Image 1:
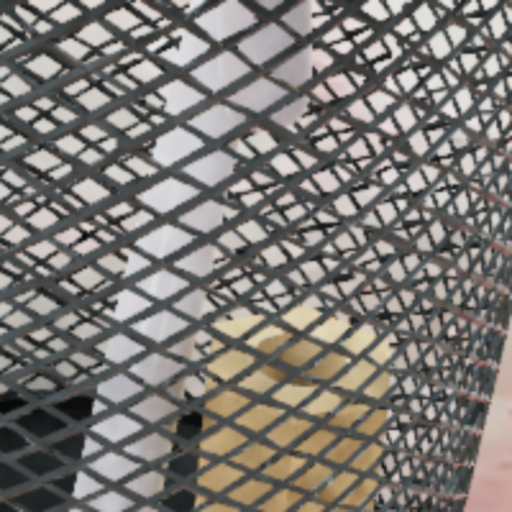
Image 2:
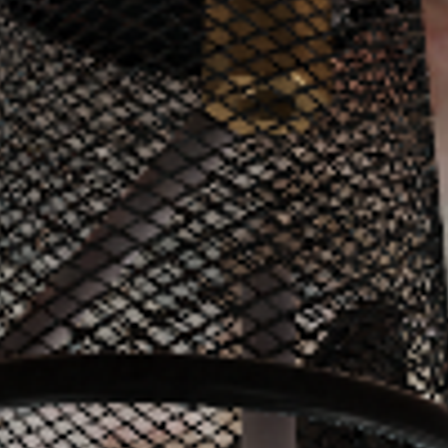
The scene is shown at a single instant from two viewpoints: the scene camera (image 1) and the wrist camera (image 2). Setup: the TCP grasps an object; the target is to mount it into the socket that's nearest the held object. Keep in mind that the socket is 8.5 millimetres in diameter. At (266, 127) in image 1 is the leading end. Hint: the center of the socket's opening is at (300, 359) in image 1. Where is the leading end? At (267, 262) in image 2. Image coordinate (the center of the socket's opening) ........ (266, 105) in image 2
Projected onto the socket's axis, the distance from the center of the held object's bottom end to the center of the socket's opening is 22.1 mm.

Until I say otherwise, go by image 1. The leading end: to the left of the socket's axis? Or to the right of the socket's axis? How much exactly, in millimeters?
left, 5 mm

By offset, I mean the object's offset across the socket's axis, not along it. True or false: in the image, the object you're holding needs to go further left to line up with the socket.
False

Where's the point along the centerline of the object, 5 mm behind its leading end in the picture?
(265, 70)

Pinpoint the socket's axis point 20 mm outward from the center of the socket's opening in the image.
(324, 156)

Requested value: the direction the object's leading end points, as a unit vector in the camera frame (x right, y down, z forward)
[0.01, 0.78, 0.62]

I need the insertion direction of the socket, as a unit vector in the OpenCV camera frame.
[-0.08, 0.79, 0.61]

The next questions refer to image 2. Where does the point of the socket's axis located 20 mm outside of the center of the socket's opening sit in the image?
(264, 234)

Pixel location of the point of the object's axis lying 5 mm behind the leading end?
(267, 297)

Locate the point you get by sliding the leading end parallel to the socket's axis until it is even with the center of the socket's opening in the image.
(269, 123)

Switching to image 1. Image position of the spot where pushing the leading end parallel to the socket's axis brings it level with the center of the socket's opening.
(244, 353)

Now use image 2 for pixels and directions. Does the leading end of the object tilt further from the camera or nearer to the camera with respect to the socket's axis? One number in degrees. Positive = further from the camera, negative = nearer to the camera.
-6
